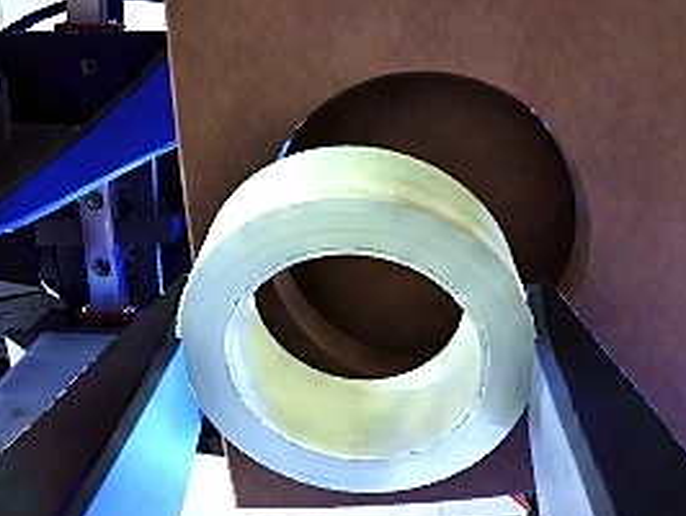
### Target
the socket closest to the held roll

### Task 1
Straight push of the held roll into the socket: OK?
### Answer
Not yet. Tilt the held roll's back end 10 deg toward the viewer, pivoting on its leading end. Shift the held roll 9.5 mm to the right and 7.6 mm toward the viewer. Then guide it straight in.
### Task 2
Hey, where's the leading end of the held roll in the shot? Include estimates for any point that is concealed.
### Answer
(358, 293)
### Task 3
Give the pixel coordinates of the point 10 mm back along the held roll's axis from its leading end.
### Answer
(355, 330)
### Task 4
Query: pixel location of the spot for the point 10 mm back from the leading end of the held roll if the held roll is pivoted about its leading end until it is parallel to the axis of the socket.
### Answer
(354, 318)
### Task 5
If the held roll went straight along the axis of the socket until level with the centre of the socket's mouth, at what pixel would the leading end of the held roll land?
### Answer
(360, 283)
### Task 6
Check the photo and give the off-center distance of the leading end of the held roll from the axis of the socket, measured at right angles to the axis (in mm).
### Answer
12.2
